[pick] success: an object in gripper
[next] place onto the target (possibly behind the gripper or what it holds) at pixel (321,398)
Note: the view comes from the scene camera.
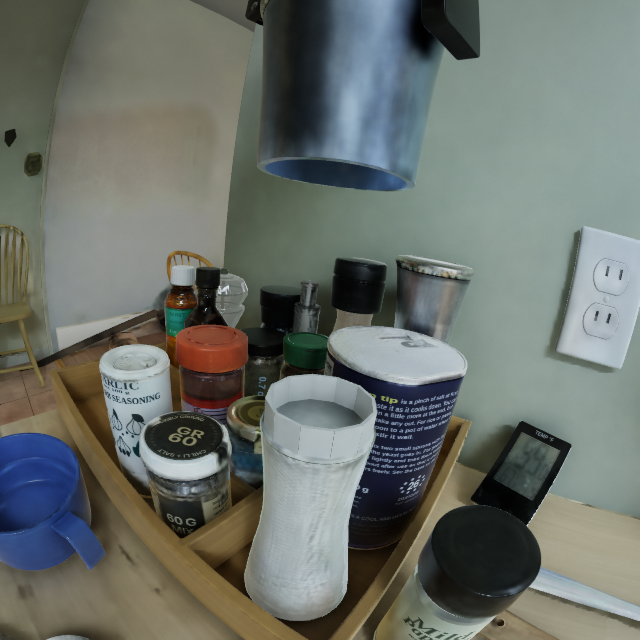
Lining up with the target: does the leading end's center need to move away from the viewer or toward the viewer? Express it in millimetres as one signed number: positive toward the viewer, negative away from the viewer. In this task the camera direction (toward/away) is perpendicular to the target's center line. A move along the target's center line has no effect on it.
-11
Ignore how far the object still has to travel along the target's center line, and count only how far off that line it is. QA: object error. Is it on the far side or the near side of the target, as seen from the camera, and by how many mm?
Near side, 11 mm
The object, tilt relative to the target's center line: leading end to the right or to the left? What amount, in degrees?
0 deg
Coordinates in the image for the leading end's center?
[335, 176]
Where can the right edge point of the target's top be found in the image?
[377, 404]
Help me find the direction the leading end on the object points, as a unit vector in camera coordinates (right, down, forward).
[-0.12, 0.96, 0.26]
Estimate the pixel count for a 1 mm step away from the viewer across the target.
1.3
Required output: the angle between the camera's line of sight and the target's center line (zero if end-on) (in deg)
60 deg
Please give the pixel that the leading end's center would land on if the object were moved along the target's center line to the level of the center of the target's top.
[307, 411]
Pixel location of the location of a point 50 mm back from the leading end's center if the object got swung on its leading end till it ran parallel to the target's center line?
[352, 38]
